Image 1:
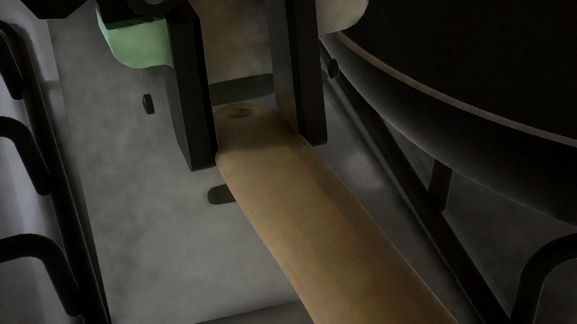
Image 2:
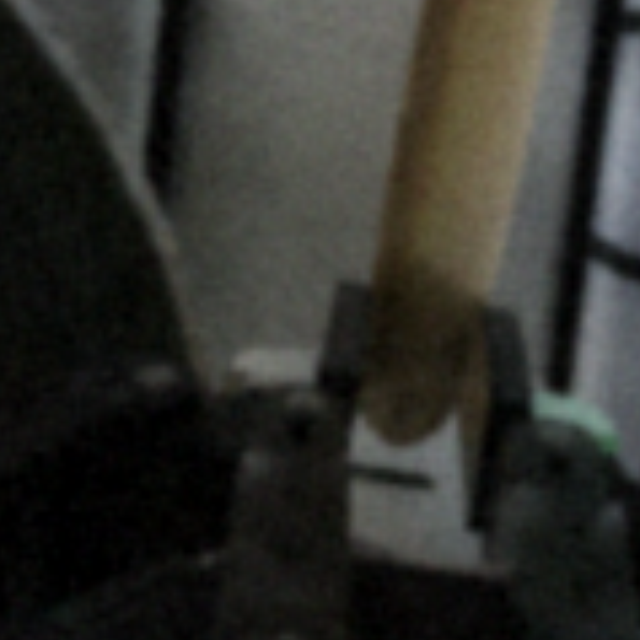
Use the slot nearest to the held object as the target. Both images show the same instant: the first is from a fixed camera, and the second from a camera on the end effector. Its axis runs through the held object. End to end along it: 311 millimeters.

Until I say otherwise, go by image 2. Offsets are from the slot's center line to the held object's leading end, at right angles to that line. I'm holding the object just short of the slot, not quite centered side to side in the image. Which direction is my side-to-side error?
Rightward.
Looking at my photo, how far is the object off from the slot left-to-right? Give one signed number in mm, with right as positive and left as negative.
+2.4 mm
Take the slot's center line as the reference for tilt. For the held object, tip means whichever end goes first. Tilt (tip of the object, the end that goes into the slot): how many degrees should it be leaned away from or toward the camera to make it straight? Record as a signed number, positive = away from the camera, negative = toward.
-21.0°
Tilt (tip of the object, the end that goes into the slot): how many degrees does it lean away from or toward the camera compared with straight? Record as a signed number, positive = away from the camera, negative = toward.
21.0°
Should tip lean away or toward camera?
toward
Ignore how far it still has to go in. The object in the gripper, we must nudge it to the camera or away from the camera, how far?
To the camera, 2.0 mm.
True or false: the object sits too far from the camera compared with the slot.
True
